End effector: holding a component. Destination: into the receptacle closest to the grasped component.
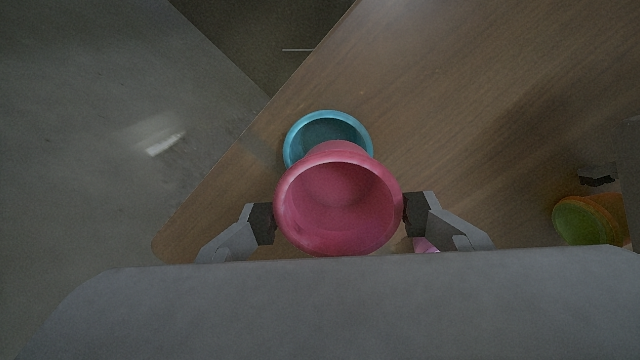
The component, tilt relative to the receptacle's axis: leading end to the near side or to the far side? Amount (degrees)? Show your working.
If it were straight, the component would be seen about 26° from end-on
It's seen about 26° from end-on
Its tail end leans 26 - 26 = 0°
Answer: 0°
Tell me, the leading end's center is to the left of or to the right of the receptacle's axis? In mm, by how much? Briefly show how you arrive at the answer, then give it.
Leading end at [336, 175], receptacle at [327, 156]
Gap along the axis ≈ 37.1 mm
Pushed straight in, it lands at [336, 155]
Its miss has a component of 9.1 px right
Scale that way ≈ 1.21 px/mm
Offset = 9.1 / 1.21 = 7.5 mm
Answer: 7.5 mm right
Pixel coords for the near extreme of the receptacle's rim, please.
[328, 117]
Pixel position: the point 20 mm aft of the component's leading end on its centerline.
[336, 189]
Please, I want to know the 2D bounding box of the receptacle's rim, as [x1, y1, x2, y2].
[289, 117, 366, 190]
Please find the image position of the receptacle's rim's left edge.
[288, 155]
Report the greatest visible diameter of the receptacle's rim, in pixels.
78
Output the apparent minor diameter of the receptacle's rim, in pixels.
72
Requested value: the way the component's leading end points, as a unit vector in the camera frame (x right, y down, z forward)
[0.06, -0.46, 0.89]
